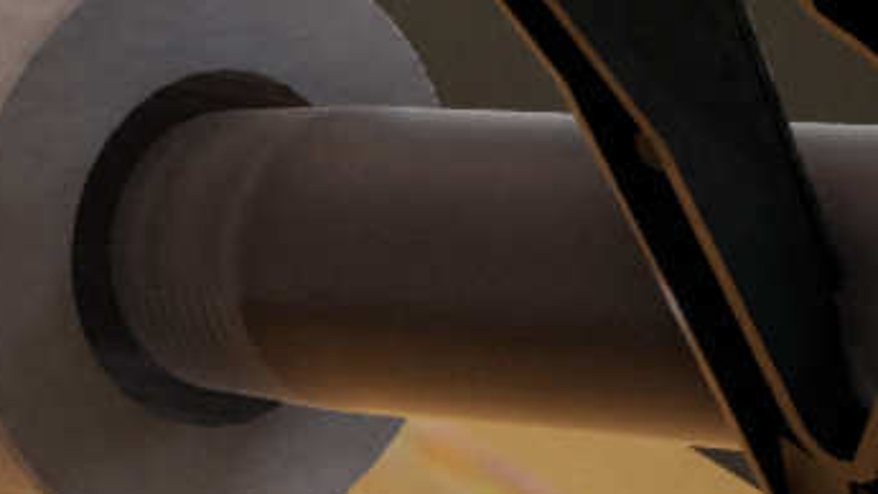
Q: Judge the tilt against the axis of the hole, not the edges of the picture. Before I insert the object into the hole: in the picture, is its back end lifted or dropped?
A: Lifted
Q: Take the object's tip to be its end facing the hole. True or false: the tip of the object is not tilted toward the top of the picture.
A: True
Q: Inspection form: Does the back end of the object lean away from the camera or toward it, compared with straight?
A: The back end leans 2° toward the camera.
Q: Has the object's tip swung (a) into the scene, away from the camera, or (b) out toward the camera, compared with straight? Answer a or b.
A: a
